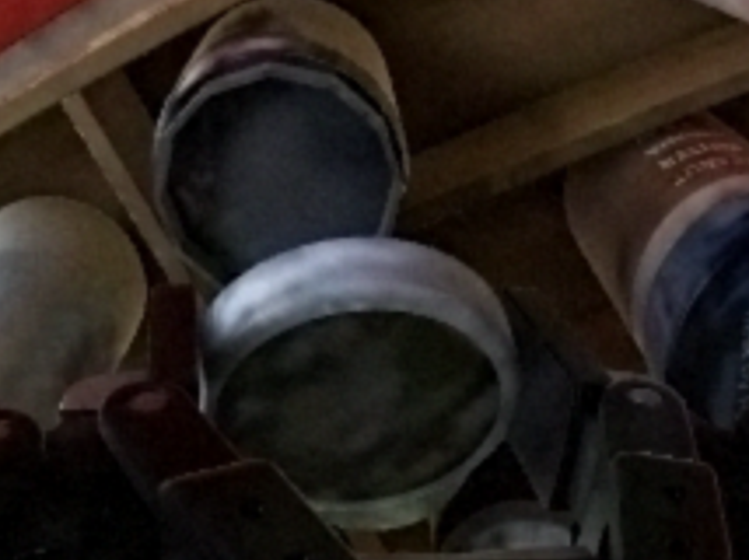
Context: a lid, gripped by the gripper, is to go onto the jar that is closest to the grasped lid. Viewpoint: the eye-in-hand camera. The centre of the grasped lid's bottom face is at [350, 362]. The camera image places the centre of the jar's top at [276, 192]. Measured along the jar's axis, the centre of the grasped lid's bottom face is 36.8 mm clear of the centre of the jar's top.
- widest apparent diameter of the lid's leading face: 321 px
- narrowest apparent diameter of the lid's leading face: 227 px
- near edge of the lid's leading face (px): [368, 233]
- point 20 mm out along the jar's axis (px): [271, 227]
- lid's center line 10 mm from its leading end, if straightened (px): [351, 391]
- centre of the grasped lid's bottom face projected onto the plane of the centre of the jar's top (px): [347, 276]

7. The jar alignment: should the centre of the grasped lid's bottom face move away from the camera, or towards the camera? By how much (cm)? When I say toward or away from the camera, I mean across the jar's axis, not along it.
towards, 1.70 cm

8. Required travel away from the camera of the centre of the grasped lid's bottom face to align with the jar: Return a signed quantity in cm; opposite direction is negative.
-1.70

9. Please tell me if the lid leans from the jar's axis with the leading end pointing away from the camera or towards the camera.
towards

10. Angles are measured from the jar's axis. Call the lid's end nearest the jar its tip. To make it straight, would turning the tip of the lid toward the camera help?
No
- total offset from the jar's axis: 2.24 cm
